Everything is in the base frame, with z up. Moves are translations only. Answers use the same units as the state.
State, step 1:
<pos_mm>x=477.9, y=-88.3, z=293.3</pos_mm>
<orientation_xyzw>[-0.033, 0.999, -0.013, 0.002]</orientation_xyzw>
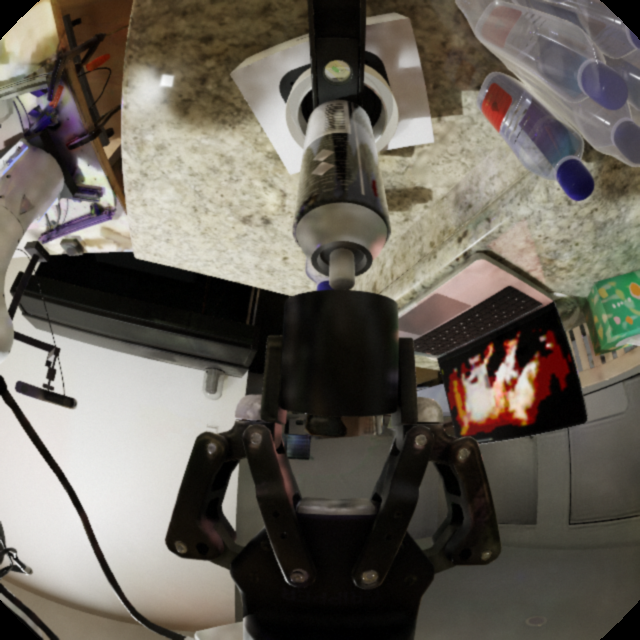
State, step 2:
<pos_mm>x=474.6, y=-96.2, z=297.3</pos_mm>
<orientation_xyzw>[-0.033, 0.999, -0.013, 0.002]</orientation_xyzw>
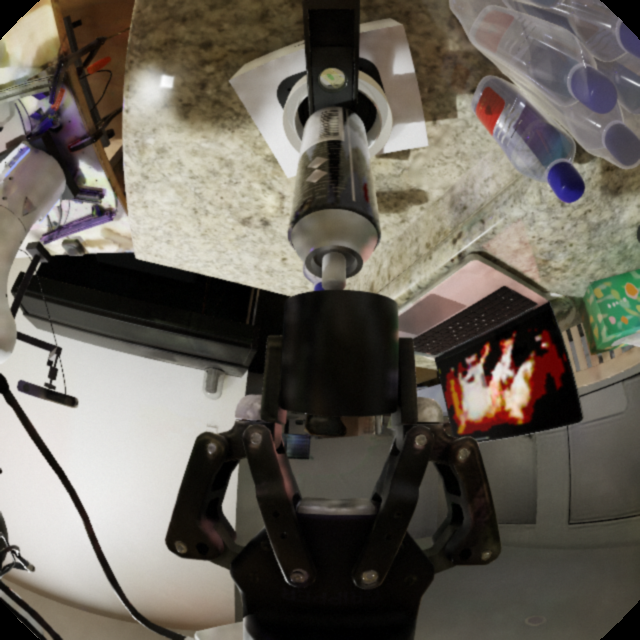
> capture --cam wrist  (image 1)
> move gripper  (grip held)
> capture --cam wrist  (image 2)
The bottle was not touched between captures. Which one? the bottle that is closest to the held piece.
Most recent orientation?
[-0.033, 0.999, -0.013, 0.002]
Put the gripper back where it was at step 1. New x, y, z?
x=477.9, y=-88.3, z=293.3
